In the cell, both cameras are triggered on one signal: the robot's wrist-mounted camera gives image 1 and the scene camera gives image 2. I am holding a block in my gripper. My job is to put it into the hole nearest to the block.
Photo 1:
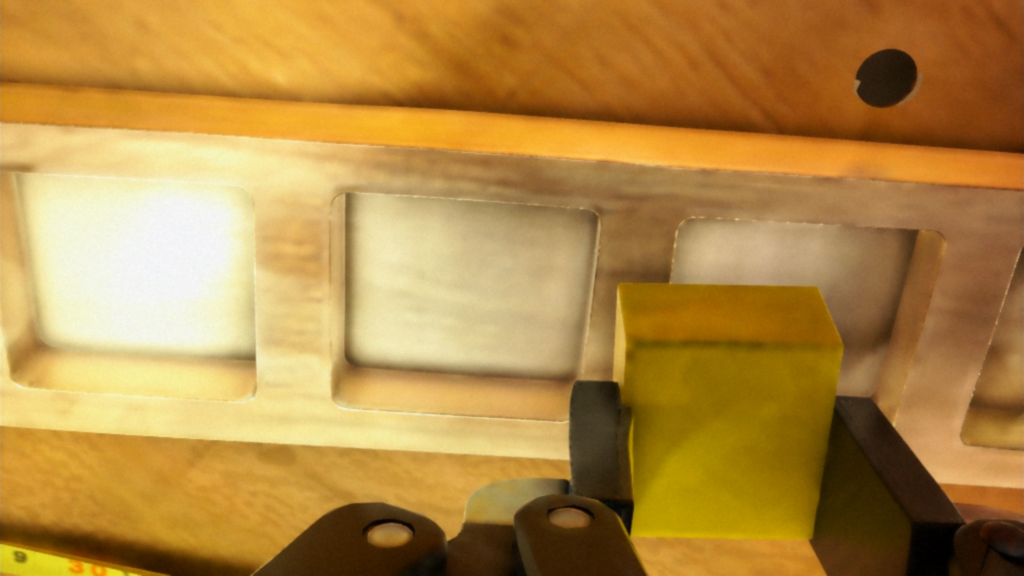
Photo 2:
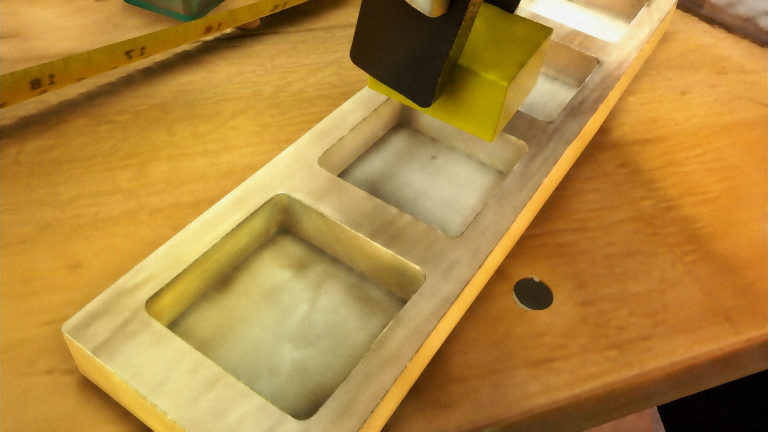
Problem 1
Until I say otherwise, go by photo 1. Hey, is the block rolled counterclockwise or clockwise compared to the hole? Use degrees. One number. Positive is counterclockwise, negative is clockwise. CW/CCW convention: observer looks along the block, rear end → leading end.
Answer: 3
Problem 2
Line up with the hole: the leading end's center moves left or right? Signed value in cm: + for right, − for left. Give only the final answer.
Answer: 1.35
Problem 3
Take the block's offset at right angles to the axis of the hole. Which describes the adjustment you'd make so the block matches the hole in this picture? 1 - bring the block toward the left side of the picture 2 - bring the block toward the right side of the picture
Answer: 2
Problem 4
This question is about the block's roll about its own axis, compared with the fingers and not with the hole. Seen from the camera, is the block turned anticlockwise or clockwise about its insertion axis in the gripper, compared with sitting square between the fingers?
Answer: Anticlockwise
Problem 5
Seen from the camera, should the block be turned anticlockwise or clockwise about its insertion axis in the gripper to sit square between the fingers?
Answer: Clockwise
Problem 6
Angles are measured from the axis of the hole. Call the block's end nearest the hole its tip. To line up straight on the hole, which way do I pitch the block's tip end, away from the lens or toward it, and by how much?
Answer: Toward the lens, 2°
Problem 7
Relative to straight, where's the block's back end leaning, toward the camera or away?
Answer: It's leaning toward the camera.
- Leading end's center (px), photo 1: [708, 380]
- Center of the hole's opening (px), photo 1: [790, 334]
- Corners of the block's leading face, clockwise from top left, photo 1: [617, 281], [819, 283], [792, 471], [607, 469]
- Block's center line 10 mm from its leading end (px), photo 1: [718, 419]
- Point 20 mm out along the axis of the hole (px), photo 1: [818, 410]
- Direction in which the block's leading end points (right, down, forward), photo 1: [0.01, -0.47, 0.88]
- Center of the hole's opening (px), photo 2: [426, 154]
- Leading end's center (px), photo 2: [453, 86]
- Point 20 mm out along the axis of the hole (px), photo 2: [439, 84]
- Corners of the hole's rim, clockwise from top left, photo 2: [311, 163], [402, 85], [532, 146], [456, 241]
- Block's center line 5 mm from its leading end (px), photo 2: [458, 69]
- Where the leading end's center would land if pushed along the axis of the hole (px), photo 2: [446, 122]
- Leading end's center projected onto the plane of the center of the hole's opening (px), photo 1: [698, 341]
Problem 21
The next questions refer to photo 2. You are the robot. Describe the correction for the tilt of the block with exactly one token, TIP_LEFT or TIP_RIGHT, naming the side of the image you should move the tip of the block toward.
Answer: TIP_RIGHT
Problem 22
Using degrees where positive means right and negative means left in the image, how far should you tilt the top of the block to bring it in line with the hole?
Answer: -2°
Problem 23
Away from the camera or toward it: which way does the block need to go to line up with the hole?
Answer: toward
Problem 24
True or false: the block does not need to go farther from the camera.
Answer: True
